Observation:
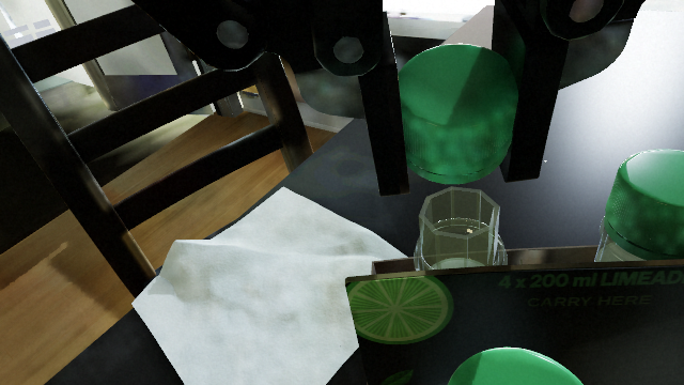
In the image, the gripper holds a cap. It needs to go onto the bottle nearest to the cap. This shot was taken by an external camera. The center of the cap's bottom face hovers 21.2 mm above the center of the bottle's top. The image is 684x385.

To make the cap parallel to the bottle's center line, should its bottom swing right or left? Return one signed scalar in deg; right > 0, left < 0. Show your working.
Bottom at (452, 140)
10 mm back along its center line: (453, 111)
If it were straight, that would be at (451, 102)
The difference has a component of 1.6 px right
At about 4.71 px/mm, that's 1.6 / 4.71 = 0.3 mm
Its top leans asin(0.3 / 10) = 2° that way, so its bottom points left
Answer: +2

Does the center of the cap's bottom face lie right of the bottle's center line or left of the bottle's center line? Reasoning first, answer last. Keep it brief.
Bottom at (452, 140), bottle at (458, 211)
Gap along the axis ≈ 21.2 mm
Pushed straight on, it lands at (453, 207)
Its miss has a component of 5.0 px left
Scale that way ≈ 3.92 px/mm
Offset = 5.0 / 3.92 = 1.3 mm
Answer: Left

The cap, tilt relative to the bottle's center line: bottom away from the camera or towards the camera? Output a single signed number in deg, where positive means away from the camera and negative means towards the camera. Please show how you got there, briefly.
If it were straight, the cap would be seen about 57° from end-on
It's seen about 39° from end-on
Its top leans 57 - 39 = 18° towards the camera, so its bottom points away from the camera
Answer: +18

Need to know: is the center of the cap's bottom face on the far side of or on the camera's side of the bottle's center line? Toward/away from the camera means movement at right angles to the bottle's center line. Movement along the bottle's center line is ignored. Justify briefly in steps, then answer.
Bottom at (452, 140), bottle at (458, 211)
Gap along the axis ≈ 21.2 mm
Pushed straight on, it lands at (453, 207)
Its miss has a component of 3.4 px away from the camera
Scale that way ≈ 2.55 px/mm
Offset = 3.4 / 2.55 = 1.3 mm
Answer: Far side
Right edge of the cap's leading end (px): (508, 139)
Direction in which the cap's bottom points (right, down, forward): [0.18, 0.54, 0.82]
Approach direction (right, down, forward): [0.17, 0.77, 0.62]
